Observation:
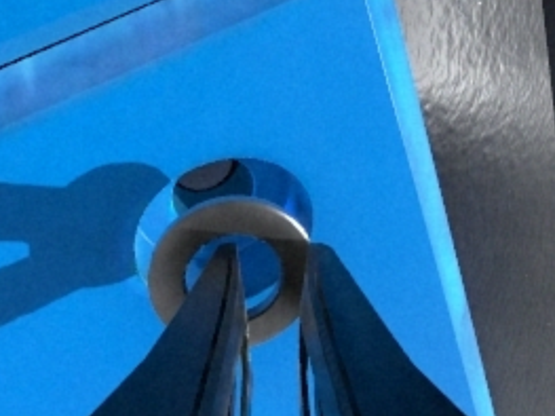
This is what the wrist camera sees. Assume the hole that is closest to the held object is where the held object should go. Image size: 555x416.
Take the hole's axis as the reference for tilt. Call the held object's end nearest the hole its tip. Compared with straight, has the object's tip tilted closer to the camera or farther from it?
Farther from the camera.

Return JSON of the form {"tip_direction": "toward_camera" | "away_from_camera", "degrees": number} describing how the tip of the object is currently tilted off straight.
{"tip_direction": "away_from_camera", "degrees": 10}

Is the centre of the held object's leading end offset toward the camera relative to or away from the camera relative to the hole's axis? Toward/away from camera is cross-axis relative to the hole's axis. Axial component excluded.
toward

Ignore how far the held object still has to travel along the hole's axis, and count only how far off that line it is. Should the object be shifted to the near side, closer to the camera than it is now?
No

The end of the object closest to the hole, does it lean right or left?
It leans right.

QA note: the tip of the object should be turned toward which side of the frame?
Left

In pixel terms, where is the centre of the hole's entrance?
(227, 236)

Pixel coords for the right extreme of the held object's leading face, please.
(312, 246)

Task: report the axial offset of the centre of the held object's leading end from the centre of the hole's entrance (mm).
18 mm

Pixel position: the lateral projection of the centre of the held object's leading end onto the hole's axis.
(248, 304)

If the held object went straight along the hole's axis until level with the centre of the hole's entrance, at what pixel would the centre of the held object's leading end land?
(213, 204)
